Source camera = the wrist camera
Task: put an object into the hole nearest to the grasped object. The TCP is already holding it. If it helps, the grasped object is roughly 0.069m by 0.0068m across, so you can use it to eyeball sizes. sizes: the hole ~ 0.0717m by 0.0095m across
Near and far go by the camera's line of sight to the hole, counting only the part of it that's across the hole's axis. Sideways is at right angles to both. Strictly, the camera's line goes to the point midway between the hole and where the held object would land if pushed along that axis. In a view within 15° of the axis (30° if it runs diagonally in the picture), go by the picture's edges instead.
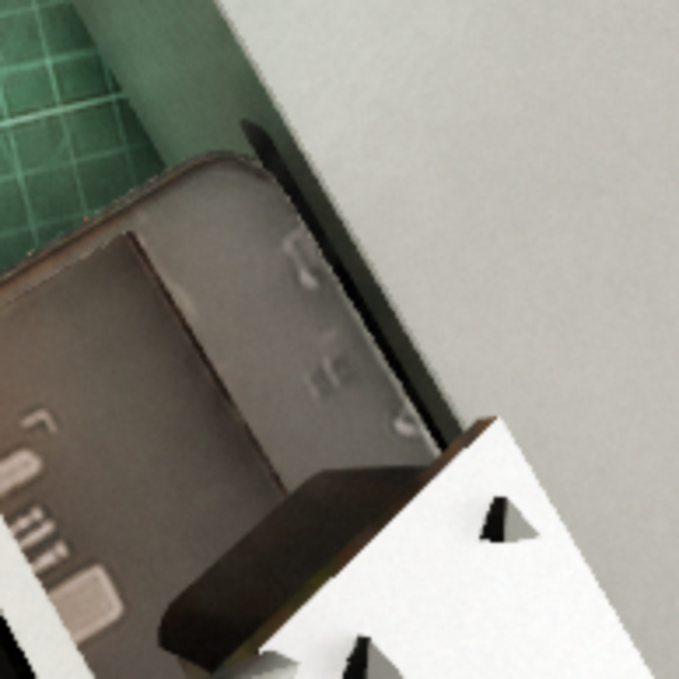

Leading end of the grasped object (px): (380, 347)
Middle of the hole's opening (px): (378, 345)
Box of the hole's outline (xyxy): [240, 123, 517, 572]
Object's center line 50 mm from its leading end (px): (58, 548)
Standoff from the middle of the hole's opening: 1.4 mm
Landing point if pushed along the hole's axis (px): (389, 342)

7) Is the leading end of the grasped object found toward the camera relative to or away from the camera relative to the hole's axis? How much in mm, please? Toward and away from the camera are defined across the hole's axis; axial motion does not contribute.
Toward, 5.2 mm

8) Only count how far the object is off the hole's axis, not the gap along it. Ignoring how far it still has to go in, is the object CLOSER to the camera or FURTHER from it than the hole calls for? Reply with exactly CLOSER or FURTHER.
CLOSER

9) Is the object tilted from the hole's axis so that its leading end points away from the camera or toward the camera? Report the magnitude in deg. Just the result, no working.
0 degrees
